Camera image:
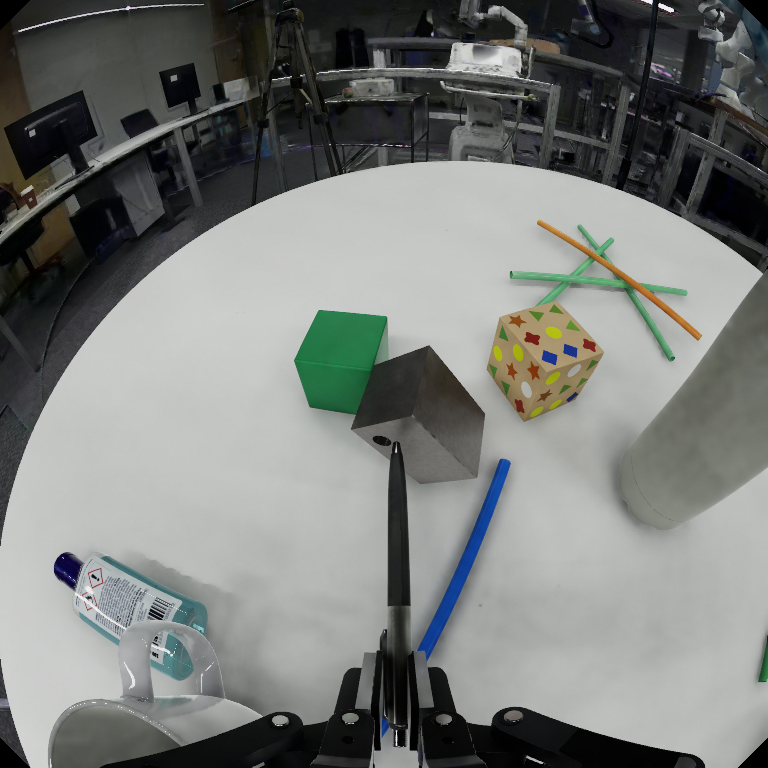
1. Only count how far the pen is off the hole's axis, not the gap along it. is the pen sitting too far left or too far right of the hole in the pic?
too far right
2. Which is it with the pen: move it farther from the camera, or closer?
Move it farther from the camera, 8.8 mm.
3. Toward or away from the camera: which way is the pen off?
Toward the camera
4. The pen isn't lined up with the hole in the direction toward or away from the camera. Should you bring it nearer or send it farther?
Farther
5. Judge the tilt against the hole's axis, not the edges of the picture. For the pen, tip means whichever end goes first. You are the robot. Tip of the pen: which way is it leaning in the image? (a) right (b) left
b
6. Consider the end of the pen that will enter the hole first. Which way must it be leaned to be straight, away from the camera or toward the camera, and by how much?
Toward the camera, 5°
